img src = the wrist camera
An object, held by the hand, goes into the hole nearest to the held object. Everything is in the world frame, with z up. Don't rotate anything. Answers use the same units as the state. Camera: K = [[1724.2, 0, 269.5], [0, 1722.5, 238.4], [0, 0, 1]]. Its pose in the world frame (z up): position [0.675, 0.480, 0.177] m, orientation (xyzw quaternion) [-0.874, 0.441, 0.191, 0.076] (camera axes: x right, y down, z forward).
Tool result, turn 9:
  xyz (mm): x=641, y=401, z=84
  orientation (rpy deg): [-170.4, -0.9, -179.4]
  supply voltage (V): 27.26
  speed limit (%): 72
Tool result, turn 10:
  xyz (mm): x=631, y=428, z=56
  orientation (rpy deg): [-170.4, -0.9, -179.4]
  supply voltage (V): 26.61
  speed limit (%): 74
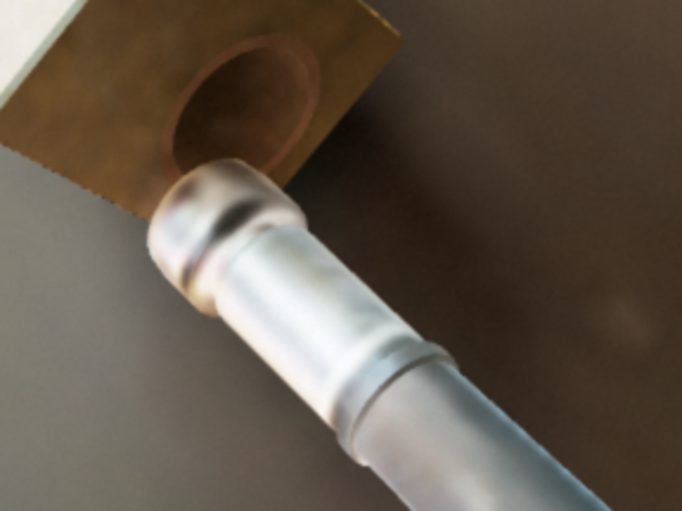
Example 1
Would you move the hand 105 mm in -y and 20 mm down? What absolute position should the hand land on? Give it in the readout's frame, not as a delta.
x=631, y=323, z=36

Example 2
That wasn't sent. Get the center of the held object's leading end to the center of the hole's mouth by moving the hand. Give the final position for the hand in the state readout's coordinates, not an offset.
x=641, y=429, z=56
